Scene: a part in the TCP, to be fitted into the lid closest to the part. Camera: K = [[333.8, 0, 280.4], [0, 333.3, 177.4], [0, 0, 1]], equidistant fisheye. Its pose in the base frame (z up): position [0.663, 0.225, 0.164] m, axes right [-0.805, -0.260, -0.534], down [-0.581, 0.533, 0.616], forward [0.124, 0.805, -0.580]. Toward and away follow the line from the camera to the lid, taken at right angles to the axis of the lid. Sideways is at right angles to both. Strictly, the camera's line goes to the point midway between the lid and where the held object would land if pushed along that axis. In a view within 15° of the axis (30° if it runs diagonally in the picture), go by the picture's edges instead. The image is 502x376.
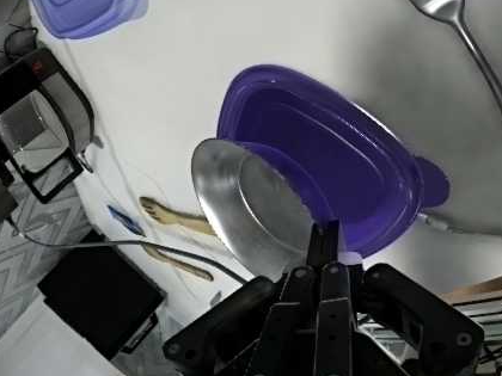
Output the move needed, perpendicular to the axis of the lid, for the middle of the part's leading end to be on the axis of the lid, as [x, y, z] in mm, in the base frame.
[0.1, 6.4, 0.0]

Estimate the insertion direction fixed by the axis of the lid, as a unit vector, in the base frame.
[0.00, 0.00, -1.00]

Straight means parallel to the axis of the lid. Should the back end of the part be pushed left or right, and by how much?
Right, 11°

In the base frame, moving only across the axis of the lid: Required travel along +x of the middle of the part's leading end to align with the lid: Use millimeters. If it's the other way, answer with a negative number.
0.1

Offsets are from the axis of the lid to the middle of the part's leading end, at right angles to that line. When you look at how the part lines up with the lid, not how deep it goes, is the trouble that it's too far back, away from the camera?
No

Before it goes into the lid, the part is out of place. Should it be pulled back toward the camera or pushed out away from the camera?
Pushed out

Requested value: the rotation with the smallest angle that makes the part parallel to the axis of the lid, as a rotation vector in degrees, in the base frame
[-1, -11, 0]
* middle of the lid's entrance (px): (297, 186)
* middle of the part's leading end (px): (282, 205)
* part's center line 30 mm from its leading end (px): (252, 228)
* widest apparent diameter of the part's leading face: 135 px
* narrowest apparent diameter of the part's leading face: 71 px
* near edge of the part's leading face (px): (309, 171)
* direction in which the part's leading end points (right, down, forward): [0.67, -0.49, 0.56]
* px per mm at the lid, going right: 1.3
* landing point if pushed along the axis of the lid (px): (300, 182)
